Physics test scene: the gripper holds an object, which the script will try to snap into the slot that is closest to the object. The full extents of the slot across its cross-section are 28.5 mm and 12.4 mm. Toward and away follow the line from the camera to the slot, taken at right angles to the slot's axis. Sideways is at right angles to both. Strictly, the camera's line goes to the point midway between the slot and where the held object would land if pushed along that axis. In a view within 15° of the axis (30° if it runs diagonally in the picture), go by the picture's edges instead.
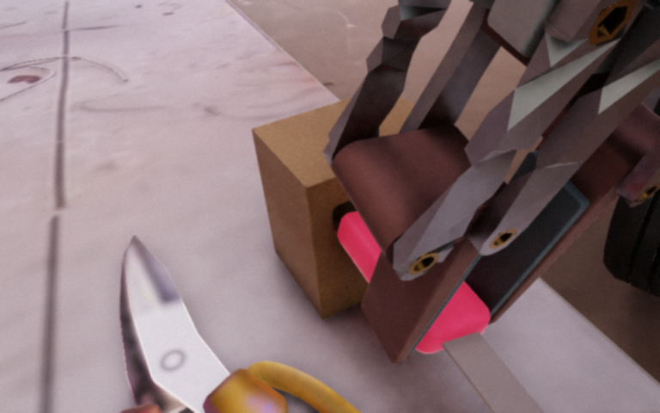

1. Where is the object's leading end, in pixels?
[365, 218]
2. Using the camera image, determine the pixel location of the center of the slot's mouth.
[366, 207]
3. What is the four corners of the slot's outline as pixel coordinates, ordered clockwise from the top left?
[331, 207], [397, 181], [397, 208], [334, 234]
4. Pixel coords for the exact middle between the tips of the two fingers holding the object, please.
[431, 309]
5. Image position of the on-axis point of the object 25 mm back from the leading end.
[401, 263]
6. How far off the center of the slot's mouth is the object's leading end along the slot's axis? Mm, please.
1.4 mm
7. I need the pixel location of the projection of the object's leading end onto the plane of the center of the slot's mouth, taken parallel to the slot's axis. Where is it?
[363, 216]
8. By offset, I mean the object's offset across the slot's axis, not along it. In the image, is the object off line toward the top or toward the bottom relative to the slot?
Toward the bottom
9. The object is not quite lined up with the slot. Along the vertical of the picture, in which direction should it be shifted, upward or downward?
Upward
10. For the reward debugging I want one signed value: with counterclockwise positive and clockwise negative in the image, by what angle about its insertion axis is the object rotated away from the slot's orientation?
-15.3°
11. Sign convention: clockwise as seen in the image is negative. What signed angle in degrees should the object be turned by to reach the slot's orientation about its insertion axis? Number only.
15.3
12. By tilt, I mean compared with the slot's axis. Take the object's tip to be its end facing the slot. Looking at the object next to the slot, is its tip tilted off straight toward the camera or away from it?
Its tip is tilted off toward the camera.
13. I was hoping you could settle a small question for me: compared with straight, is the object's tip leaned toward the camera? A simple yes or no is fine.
Yes
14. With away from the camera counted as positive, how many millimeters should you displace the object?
-2.3 mm
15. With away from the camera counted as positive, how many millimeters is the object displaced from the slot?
2.3 mm
